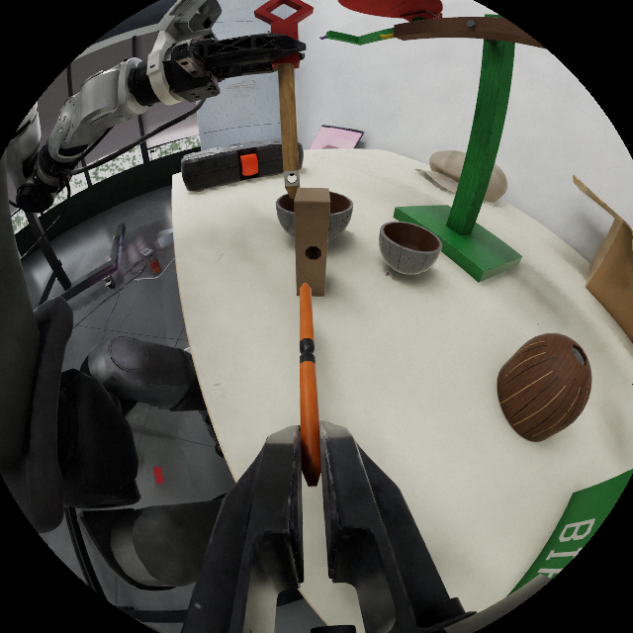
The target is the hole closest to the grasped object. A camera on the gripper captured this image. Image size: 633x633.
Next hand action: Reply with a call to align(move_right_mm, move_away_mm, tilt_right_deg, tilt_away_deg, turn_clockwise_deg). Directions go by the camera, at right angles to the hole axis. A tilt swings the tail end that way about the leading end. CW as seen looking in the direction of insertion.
align(4.1, -5.3, -3, 7, 0)
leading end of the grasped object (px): (305, 284)
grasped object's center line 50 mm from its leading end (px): (306, 345)
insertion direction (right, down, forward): [0.01, -0.74, 0.68]
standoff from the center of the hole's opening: 27 mm
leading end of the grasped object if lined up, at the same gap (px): (312, 277)
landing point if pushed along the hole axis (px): (306, 259)
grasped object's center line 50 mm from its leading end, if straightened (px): (301, 354)
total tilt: 8 deg
